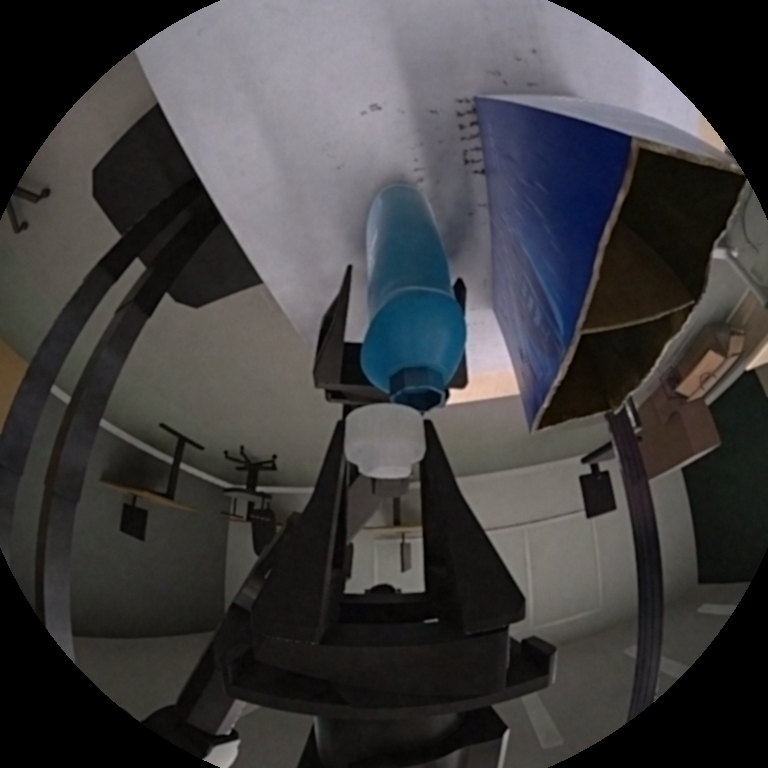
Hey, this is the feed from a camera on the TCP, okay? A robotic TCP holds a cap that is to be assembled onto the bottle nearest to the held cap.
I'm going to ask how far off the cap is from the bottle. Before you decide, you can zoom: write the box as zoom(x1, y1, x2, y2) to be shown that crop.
zoom(260, 340, 480, 560)
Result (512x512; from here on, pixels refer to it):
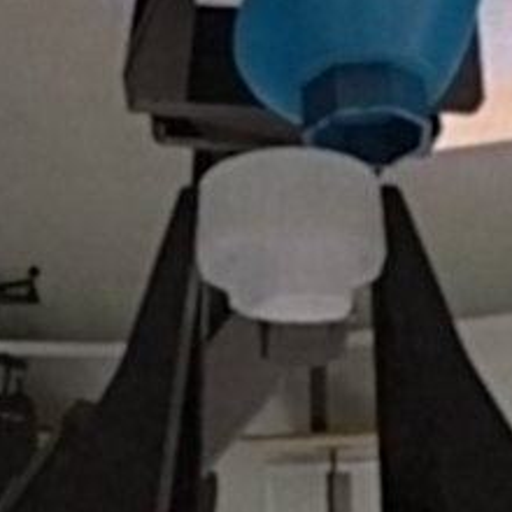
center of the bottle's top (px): (366, 141)
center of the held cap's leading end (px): (289, 193)
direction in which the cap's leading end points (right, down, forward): [-0.01, -0.83, 0.56]
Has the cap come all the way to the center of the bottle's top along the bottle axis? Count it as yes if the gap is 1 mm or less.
no
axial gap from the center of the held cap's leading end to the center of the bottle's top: 13.9 mm
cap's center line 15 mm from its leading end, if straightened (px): (291, 274)
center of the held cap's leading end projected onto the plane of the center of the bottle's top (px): (288, 125)
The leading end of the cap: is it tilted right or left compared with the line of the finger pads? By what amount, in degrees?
0°
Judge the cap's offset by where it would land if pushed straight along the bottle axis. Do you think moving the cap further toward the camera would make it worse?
Yes
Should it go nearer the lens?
No
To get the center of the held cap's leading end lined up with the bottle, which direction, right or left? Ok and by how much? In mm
14.8 mm right
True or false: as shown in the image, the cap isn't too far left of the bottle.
False
